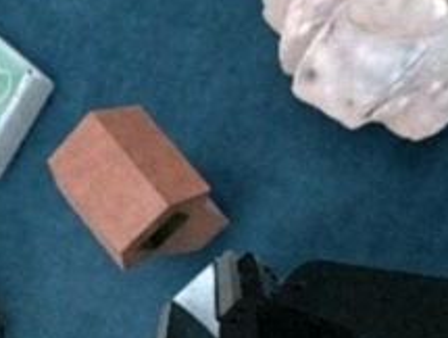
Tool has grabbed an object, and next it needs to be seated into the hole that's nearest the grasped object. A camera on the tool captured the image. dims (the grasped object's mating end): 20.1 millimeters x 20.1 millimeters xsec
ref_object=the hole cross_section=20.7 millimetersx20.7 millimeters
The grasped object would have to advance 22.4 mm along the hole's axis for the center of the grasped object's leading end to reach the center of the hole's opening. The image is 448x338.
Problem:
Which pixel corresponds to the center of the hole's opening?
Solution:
(165, 232)
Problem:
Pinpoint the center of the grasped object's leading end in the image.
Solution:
(199, 273)
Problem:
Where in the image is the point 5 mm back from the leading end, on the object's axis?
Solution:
(208, 284)
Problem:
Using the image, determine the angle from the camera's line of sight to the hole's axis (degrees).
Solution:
75.0 degrees
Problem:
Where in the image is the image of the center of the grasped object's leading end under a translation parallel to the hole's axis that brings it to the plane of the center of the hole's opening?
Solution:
(161, 227)
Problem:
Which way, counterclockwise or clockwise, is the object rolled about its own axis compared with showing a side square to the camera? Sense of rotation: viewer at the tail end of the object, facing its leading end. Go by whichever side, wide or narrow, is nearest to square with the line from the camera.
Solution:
Counterclockwise
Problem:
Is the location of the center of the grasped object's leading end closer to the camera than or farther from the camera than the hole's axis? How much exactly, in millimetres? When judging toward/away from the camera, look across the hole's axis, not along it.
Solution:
Hard to tell from this view: probably between 13.0 mm closer and 0.0 mm. A closer look or another angle would help.
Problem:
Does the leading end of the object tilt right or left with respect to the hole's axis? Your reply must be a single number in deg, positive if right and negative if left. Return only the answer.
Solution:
0.1
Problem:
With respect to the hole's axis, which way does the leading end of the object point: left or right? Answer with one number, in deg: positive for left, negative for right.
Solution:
-0.1
